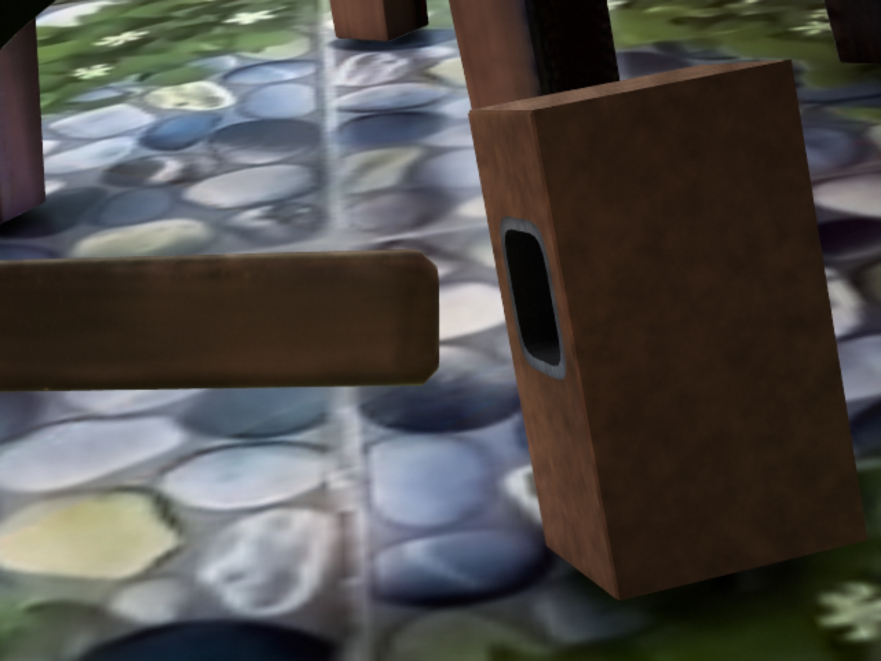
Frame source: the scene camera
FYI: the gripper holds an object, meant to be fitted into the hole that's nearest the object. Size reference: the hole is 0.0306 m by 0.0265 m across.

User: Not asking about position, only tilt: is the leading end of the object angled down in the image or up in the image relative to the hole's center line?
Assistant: Down
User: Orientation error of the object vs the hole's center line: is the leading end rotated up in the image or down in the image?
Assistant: Down
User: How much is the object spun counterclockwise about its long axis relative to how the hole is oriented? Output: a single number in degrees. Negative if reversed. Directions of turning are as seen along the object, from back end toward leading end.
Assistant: 2.8
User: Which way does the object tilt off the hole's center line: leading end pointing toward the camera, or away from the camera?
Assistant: Toward
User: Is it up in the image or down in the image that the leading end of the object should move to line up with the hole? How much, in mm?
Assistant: 0 mm
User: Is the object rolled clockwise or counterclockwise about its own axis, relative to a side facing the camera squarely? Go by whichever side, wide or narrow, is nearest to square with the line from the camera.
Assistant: Clockwise
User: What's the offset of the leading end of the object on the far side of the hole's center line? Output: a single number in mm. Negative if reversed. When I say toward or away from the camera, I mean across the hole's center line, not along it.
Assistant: -4
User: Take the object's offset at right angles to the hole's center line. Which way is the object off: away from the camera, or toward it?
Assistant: toward
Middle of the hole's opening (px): (531, 296)
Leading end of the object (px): (431, 316)
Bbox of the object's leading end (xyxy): [421, 254, 440, 381]
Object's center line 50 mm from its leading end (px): (172, 319)
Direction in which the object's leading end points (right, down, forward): [0.99, -0.01, 0.14]
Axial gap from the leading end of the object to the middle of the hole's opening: 21 mm
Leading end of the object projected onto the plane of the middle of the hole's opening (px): (535, 293)
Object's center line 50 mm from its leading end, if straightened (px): (178, 369)
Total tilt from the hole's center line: 11.6°
